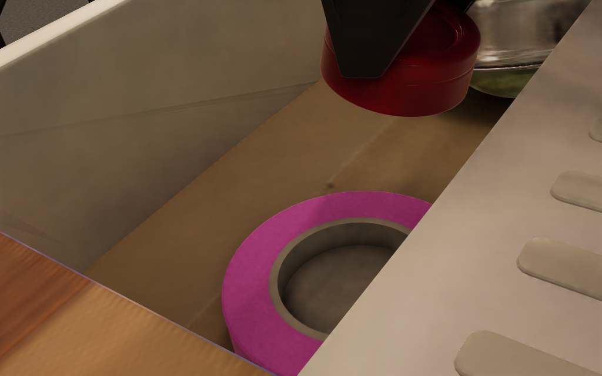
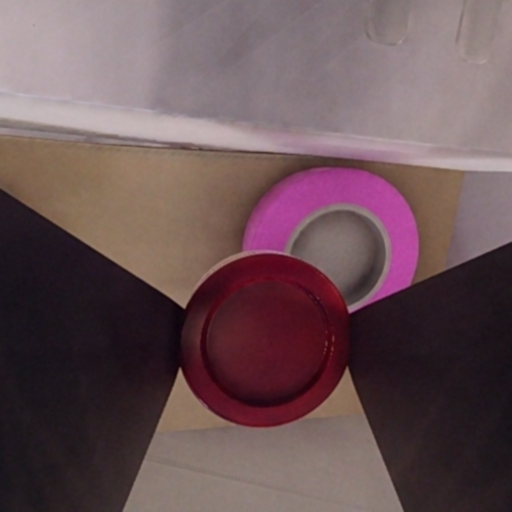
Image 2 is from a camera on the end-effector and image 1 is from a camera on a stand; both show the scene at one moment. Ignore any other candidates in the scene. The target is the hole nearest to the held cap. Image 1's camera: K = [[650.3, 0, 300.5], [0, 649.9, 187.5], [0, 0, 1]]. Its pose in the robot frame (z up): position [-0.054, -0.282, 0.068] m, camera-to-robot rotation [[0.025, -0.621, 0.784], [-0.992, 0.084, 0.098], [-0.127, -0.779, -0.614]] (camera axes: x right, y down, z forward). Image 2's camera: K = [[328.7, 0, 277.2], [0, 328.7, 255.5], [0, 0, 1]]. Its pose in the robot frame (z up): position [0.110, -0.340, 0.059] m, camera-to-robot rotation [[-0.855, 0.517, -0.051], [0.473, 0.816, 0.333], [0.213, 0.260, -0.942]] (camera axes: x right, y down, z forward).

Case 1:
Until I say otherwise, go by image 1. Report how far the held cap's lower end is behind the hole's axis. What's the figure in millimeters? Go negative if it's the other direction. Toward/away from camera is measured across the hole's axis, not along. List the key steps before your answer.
Image 1: leading end at (393, 73), hole at (354, 274)
Image 2: leading end at (261, 325), hole at (338, 261)
Let g be the gap along the axis, d the offset away from image 1's camera, and s the offset to the right in image 1
s ≈ 15.9 mm
In image 1 it looks 58.2 mm out along the axis: 0.7 g + 0.72 d - 0.04 s = 58.2
In image 2 it looks 28.5 mm across the axis (down is positive): 0.9 d - 0.44 s = 28.5
Solving: g = 43.5 mm, d = 39.4 mm
So: 39.4
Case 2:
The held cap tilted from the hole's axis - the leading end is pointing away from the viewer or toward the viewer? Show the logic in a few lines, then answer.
Leading end at (393, 73)
10 mm back along its center line: (399, 43)
If it were straight, that would be at (392, 42)
The difference has a component of 1.0 px toward the viewer
At about 1.57 px/mm, that's 1.0 / 1.57 = 0.6 mm
Its back end leans asin(0.6 / 10) = 3° that way, so its leading end points away from the viewer
So: Away
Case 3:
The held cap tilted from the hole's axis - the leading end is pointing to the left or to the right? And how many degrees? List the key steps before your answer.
Leading end at (393, 73)
10 mm back along its center line: (399, 43)
If it were straight, that would be at (392, 42)
The difference has a component of 7.6 px to the right
At about 3.49 px/mm, that's 7.6 / 3.49 = 2.2 mm
Its back end leans asin(2.2 / 10) = 13° that way, so its leading end points to the left
So: 13° left
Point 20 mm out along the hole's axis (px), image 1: (348, 224)
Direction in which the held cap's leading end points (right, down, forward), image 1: [-0.09, 0.73, 0.67]
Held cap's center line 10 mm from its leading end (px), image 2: (265, 334)
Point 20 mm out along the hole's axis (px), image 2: (358, 275)
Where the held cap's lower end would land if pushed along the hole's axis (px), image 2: (243, 277)
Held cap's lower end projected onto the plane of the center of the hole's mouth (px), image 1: (398, 187)
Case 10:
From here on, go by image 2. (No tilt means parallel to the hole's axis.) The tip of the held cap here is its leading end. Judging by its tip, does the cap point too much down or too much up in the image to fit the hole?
down
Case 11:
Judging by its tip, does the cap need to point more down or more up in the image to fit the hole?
up
